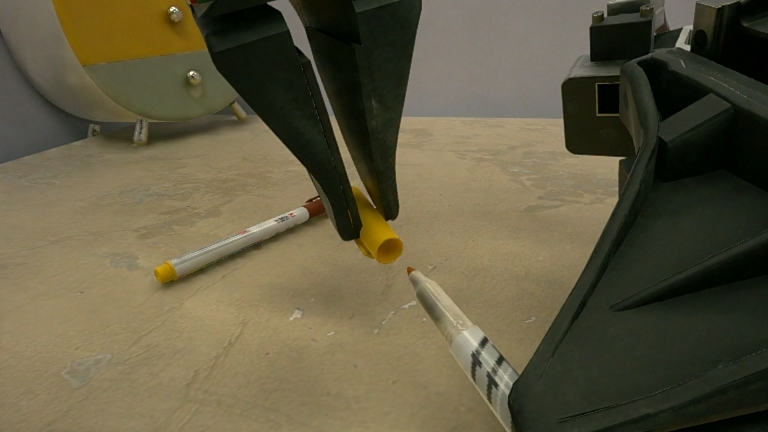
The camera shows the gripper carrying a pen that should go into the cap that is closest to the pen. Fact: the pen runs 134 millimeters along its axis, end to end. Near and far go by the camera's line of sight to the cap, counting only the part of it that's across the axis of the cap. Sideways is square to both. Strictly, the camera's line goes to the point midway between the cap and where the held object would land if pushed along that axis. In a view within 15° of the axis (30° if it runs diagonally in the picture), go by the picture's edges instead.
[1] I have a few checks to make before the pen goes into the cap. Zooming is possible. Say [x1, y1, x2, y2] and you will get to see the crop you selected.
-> [340, 220, 460, 340]
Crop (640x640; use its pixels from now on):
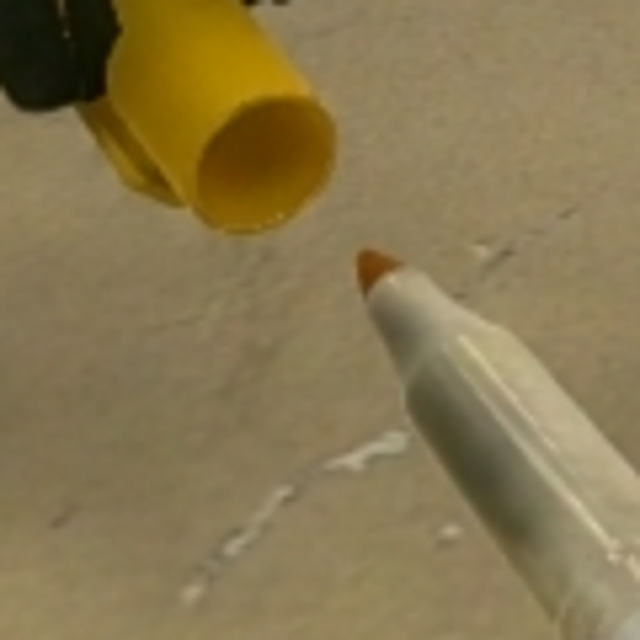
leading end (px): (363, 254)
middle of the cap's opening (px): (263, 164)
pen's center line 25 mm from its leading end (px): (574, 521)
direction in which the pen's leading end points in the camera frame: [-0.40, -0.46, 0.79]
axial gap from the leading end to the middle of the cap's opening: 9.2 mm
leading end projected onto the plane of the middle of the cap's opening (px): (300, 174)
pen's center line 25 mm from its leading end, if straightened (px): (574, 522)
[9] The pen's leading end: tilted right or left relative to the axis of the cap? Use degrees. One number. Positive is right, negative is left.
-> 0
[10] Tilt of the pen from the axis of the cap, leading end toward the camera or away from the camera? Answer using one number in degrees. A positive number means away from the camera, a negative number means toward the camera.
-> 0
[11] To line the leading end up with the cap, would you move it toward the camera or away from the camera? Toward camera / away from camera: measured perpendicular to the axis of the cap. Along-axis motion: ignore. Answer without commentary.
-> toward
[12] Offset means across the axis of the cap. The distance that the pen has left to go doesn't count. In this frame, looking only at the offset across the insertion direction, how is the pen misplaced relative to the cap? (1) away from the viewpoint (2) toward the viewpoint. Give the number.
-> 1
